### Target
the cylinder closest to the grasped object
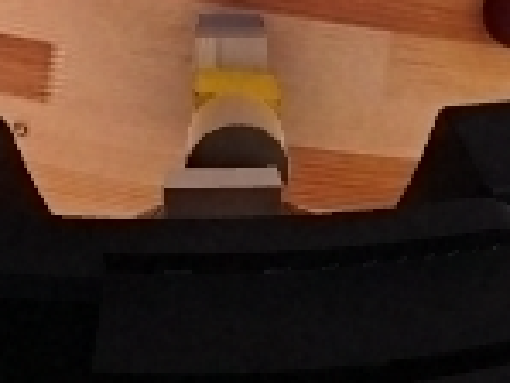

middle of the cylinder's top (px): [237, 171]
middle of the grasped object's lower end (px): [222, 216]
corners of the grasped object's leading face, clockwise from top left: [165, 168], [277, 166], [276, 261], [169, 263]
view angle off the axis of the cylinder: 25.0°
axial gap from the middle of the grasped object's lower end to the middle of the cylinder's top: 13 mm
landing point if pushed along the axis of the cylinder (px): [222, 194]

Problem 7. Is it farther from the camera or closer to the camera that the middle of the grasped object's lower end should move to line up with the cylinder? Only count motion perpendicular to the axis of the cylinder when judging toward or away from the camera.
closer

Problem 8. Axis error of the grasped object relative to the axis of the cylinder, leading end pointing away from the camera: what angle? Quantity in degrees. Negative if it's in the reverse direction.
5.1

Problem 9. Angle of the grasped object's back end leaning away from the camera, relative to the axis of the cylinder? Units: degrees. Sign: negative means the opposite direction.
-5.1

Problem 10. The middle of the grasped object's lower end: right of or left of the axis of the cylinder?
left

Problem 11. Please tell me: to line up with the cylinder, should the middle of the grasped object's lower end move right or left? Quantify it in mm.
5 mm right
